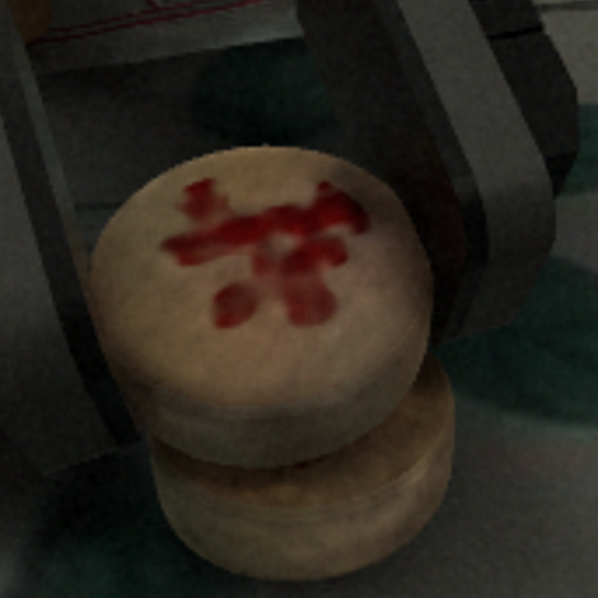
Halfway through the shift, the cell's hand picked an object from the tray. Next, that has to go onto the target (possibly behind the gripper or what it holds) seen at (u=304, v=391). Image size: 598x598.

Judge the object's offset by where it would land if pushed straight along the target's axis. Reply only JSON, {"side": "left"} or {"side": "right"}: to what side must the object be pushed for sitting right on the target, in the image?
{"side": "right"}
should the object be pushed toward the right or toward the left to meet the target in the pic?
toward the right
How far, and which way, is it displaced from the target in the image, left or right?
2.2 mm left
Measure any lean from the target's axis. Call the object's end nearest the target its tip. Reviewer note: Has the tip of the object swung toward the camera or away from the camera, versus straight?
The tip has swung 17° away from the camera.
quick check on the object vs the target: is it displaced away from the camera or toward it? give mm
away from the camera, 1.6 mm
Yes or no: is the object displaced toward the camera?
No
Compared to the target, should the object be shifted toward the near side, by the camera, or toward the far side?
Toward the near side, 1.6 mm.
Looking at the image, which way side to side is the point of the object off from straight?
Right
